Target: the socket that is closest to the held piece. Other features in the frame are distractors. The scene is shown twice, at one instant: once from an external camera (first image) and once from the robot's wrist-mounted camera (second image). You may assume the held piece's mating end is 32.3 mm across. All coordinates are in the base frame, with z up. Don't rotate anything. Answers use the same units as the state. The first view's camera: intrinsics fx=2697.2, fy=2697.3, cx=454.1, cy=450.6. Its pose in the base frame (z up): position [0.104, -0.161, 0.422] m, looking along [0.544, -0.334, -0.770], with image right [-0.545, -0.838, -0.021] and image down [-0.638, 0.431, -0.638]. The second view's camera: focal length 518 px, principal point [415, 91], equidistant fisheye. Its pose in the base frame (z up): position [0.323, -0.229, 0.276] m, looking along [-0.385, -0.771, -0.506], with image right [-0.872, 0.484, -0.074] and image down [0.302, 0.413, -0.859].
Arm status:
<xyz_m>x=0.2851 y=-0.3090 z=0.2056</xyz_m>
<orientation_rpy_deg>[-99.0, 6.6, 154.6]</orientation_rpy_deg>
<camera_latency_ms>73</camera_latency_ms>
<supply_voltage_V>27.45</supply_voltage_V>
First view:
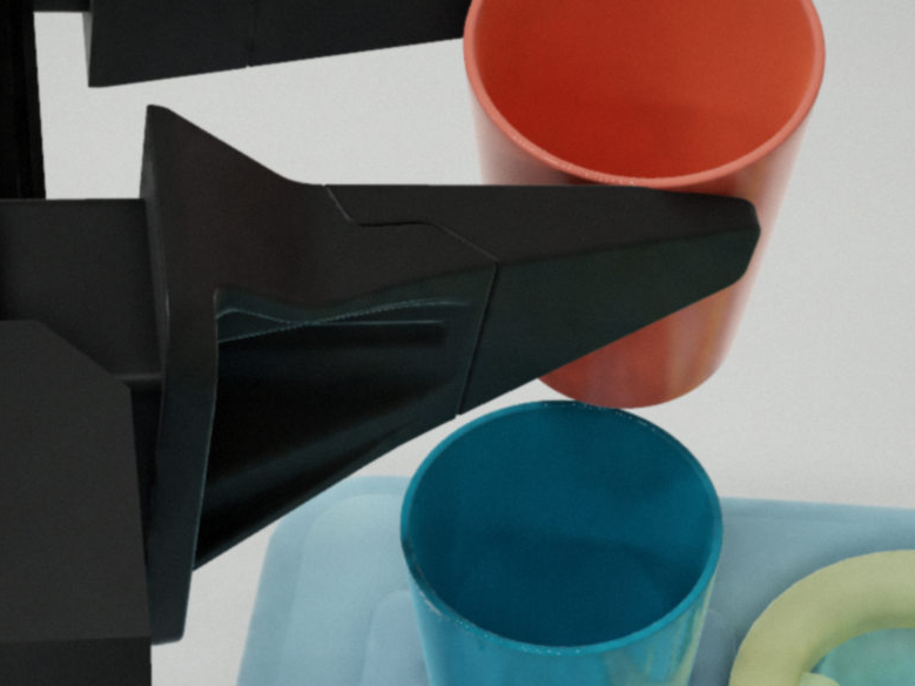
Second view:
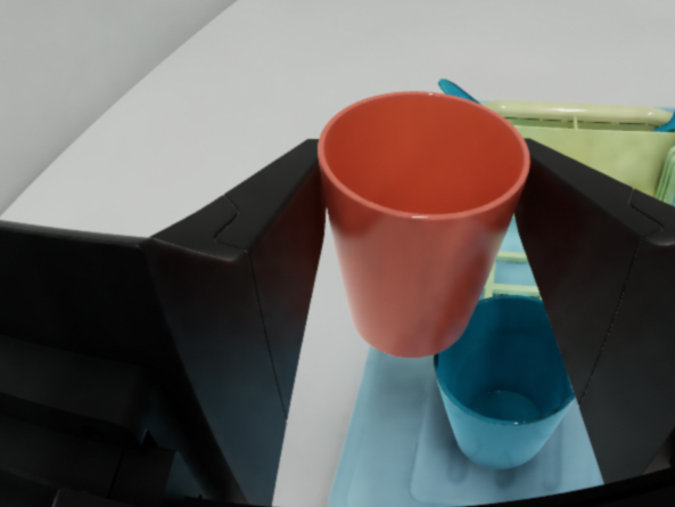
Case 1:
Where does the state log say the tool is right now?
x=0.2851 y=-0.3090 z=0.2056
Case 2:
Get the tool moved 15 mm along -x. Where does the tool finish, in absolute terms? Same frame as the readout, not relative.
x=0.2701 y=-0.3090 z=0.2056
